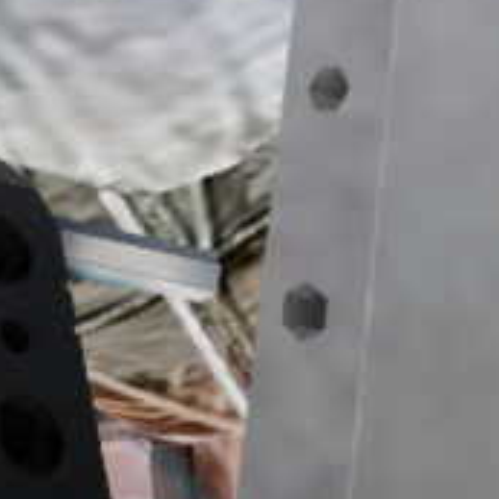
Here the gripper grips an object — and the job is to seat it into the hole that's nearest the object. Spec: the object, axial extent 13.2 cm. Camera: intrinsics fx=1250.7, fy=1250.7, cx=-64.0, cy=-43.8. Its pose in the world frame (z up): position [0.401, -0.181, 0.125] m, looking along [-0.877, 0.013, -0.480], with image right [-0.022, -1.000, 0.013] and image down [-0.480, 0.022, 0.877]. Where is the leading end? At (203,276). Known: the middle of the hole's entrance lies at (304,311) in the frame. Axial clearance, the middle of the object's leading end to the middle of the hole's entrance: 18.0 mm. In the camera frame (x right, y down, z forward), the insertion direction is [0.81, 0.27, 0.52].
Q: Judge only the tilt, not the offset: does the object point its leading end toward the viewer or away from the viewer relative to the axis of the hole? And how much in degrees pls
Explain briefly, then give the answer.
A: If it were straight, the object would be seen about 43° from end-on
It's seen about 48° from end-on
Its back end leans 48 - 43 = 5° away from the viewer, so its leading end points toward the viewer
Answer: 5° toward
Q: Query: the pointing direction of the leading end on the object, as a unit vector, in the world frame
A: [-0.55, -0.83, 0.04]
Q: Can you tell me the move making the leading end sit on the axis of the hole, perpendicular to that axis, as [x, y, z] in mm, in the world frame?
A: [-0.4, 0.3, 1.7]
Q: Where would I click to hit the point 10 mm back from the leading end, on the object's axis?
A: (137,261)
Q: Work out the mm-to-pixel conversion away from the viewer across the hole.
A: 6.6
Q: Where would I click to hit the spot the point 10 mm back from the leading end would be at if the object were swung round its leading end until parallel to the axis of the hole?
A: (141,263)
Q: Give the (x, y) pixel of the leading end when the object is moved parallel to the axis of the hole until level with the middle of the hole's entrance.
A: (305,296)
